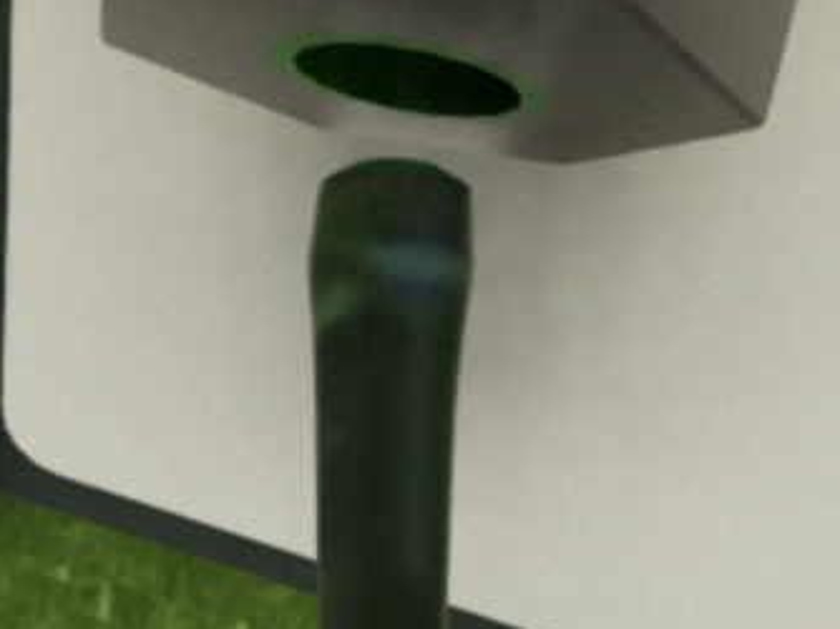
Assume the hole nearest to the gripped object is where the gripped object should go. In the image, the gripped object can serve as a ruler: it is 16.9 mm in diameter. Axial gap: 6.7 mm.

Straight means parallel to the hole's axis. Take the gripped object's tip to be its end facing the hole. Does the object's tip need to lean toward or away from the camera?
It needs to lean toward the camera.
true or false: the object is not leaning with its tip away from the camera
false
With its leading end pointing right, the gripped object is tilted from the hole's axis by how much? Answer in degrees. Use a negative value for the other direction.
-9
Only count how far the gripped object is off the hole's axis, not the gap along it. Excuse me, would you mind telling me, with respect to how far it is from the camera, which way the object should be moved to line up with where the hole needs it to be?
Nearer the camera
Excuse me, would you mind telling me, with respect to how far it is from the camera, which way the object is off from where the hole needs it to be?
Too far from the camera
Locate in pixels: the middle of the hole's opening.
[407, 84]
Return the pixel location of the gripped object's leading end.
[393, 168]
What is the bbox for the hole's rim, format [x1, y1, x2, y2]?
[294, 42, 522, 116]
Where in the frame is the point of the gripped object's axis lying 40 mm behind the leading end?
[383, 553]
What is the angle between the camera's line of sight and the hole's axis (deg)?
76°
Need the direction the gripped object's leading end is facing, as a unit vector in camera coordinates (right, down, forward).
[0.02, -0.99, -0.13]
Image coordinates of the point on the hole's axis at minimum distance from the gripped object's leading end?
[394, 158]
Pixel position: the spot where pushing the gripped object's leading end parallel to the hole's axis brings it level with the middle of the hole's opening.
[405, 98]
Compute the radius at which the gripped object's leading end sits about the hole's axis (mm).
5 mm
